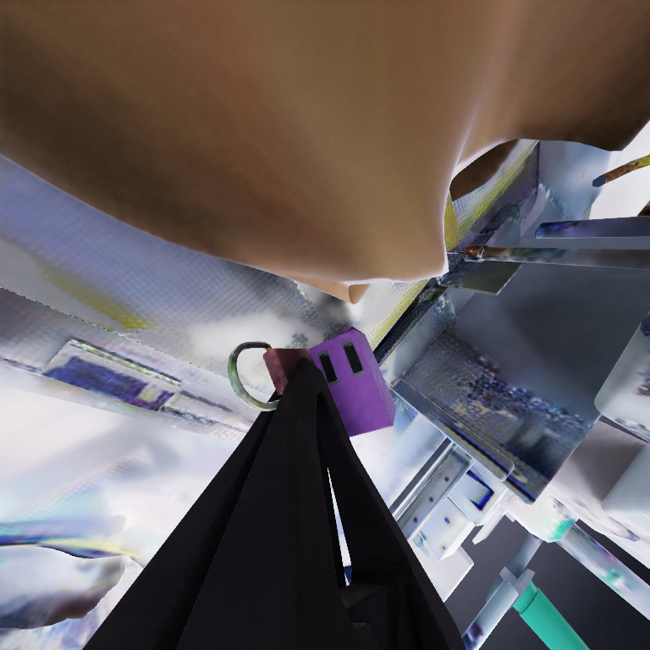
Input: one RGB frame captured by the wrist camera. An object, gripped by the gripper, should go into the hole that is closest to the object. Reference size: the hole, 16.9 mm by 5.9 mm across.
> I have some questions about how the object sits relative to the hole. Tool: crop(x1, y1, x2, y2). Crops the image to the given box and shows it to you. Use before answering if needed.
crop(180, 290, 370, 480)
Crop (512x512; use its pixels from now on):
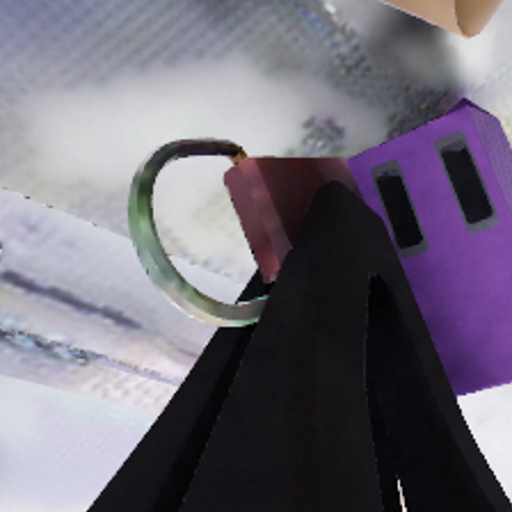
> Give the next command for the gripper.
Turn the object 6.9° clockwise, as seen from its rear end. Shift the object 3.0 mm down in the image. Then push it straight in.
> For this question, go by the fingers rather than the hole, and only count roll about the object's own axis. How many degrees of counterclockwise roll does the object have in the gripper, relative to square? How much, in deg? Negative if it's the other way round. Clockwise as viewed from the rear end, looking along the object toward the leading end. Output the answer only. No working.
6.7
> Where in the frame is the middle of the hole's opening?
[398, 208]
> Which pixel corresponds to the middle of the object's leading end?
[353, 200]
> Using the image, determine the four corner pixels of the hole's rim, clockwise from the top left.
[374, 176], [397, 166], [424, 241], [400, 250]
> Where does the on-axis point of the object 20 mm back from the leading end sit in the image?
[290, 212]
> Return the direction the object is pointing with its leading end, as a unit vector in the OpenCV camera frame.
[0.39, 0.10, 0.92]
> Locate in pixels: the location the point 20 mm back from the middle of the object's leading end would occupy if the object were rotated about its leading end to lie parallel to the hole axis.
[290, 208]
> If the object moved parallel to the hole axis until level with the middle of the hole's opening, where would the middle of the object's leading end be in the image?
[397, 194]
